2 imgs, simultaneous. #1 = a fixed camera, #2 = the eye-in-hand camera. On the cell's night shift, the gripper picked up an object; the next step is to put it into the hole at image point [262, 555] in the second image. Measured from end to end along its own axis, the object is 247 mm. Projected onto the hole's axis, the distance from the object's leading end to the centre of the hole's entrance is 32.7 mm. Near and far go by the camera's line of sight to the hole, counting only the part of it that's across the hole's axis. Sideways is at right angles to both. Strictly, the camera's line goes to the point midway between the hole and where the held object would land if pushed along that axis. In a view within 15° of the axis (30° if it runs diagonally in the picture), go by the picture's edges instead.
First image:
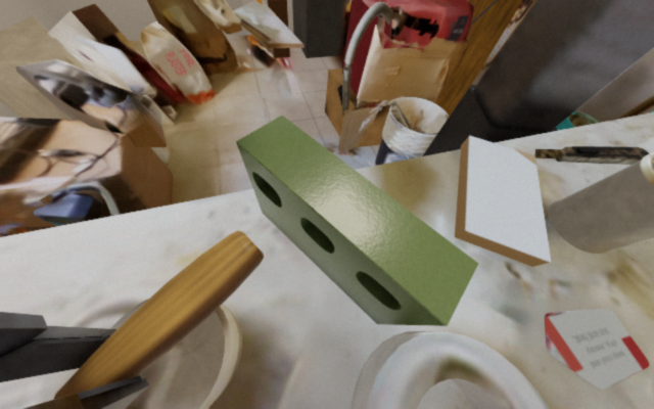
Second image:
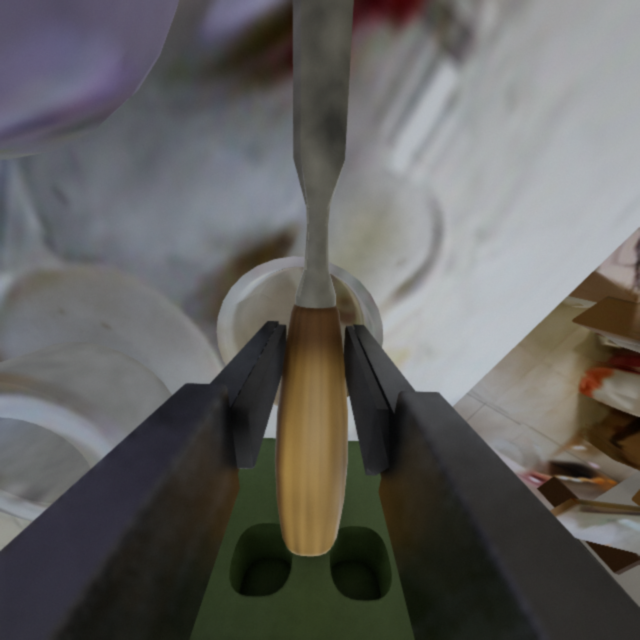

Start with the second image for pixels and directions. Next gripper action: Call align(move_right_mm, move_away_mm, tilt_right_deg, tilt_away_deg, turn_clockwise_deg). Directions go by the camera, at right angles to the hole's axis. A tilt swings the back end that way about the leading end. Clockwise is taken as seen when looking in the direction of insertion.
align(-23.0, 9.9, -1, -4, 0)
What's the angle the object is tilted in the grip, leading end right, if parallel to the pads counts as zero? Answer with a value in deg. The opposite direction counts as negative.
1
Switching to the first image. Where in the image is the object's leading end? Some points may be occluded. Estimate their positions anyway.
(252, 242)
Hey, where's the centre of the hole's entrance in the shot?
(316, 235)
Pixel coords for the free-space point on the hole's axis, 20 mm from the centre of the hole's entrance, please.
(295, 256)
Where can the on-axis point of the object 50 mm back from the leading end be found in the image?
(179, 307)
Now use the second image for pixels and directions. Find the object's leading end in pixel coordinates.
(309, 529)
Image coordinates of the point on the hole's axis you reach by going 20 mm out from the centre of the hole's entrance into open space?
(260, 532)
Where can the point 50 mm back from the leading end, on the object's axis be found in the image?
(312, 439)
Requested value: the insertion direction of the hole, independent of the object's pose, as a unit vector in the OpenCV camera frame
[-0.03, 0.95, 0.32]
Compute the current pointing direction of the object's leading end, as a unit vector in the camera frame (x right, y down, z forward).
[-0.03, 0.97, 0.25]
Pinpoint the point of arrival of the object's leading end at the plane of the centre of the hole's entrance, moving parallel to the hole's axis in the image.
(309, 568)
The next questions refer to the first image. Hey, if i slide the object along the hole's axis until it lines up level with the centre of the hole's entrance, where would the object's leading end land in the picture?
(291, 210)
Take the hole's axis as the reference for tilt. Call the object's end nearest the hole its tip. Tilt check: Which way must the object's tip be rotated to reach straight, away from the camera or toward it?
The tip must be rotated 4° away from the camera.
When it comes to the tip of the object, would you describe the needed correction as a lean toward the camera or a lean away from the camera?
Away
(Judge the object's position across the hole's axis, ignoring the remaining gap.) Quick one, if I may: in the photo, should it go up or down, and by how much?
Down, 24.8 mm
